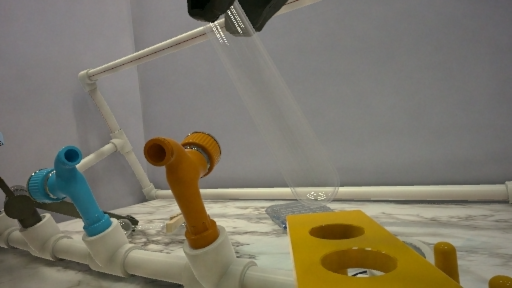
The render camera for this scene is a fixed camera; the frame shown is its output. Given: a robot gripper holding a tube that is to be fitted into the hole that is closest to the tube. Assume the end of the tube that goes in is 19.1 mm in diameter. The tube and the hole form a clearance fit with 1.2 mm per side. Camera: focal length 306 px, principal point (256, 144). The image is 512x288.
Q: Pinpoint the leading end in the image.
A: (326, 204)
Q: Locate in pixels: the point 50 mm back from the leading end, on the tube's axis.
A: (267, 98)
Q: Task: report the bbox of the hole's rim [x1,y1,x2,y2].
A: [309, 223, 365, 239]
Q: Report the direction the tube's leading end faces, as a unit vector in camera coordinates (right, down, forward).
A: [0.46, 0.86, -0.21]
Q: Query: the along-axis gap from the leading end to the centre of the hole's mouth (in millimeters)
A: 12.3 mm
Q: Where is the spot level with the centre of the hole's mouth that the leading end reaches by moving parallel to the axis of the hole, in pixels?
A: (329, 235)
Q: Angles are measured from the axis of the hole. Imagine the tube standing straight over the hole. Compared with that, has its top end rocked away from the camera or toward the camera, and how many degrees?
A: Away from the camera, 8 degrees.
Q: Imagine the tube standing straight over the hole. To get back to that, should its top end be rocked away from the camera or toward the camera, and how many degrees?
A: Toward the camera, 8 degrees.
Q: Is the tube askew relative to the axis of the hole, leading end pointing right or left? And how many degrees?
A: right, 24 degrees
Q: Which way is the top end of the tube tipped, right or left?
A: It's tipped left.
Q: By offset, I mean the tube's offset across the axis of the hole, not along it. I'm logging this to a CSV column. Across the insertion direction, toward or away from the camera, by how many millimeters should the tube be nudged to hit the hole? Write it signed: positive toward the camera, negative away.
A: -5.7
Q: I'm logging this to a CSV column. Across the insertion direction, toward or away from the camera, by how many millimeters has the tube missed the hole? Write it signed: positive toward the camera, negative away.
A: 5.7
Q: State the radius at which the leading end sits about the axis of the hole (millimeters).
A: 6.3 mm
